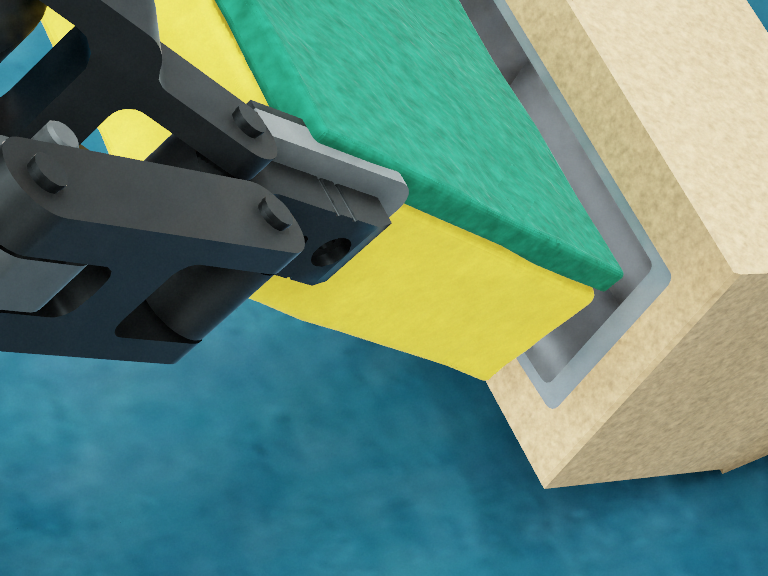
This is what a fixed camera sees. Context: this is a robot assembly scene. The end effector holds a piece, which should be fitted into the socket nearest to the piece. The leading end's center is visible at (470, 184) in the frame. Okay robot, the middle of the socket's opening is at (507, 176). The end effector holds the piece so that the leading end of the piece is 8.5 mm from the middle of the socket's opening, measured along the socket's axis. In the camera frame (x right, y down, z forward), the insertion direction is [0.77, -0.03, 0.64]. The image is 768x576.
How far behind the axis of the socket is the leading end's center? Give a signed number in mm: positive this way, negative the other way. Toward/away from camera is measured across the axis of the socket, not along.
0.8
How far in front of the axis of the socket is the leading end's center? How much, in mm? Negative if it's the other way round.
-0.8
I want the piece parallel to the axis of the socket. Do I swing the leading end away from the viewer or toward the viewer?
toward
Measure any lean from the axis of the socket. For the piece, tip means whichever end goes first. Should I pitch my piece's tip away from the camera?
No.
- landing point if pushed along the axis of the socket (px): (504, 184)
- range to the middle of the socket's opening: 46.9 cm
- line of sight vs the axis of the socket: 47.4 degrees
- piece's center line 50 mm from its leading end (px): (322, 113)
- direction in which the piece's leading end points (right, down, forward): [0.52, 0.20, 0.83]
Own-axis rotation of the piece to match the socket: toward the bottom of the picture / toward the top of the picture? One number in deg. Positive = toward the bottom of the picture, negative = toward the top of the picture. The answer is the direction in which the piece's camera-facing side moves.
0.1
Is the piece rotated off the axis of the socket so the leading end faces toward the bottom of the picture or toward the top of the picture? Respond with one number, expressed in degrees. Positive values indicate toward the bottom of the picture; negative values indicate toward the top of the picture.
14.0
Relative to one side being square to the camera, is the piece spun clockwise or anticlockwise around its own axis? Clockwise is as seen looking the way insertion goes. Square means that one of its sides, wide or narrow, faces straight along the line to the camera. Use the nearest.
clockwise
